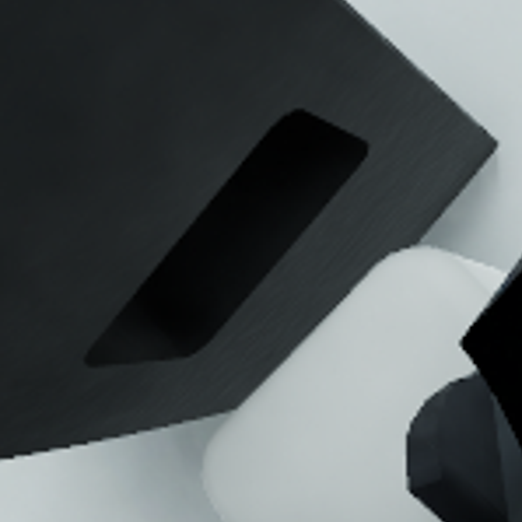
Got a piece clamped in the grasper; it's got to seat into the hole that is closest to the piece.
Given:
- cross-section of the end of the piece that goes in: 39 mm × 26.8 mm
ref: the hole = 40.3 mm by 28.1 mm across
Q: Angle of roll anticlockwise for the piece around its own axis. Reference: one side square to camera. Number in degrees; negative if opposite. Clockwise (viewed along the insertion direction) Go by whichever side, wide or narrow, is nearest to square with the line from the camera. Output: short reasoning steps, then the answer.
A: Across its leading end, its midline runs from [252, 445] to [443, 251]
Square to the camera, that would run from [229, 441] to [455, 264]
So it's rolled about 21° anticlockwise
So: 21

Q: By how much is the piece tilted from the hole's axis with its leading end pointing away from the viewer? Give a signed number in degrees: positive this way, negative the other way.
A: 9

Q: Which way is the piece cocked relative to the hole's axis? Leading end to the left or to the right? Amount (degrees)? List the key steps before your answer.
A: Leading end at [343, 354]
10 mm back along its center line: [396, 417]
If it were straight, that would be at [405, 413]
The difference has a component of 8.7 px to the left
At about 8.78 px/mm, that's 8.7 / 8.78 = 1.0 mm
Its tail end leans asin(1.0 / 10) = 6° that way, so its leading end points to the right
So: 6° right

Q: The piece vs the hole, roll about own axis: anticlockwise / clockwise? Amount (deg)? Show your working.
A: Across its leading end, its midline runs from [252, 445] to [443, 251]
Matched to the hole, that would run from [251, 445] to [444, 251]
So it's rolled about 1° anticlockwise
So: 1° anticlockwise
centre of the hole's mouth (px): [234, 252]
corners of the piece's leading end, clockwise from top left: [394, 233], [480, 264], [306, 440], [186, 449]
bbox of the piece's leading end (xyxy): [186, 233, 480, 449]
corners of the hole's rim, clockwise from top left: [290, 103], [375, 146], [196, 356], [73, 368]
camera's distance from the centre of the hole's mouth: 10.2 cm
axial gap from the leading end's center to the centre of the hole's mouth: 18.5 mm
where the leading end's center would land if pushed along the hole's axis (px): [240, 249]
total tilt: 10°
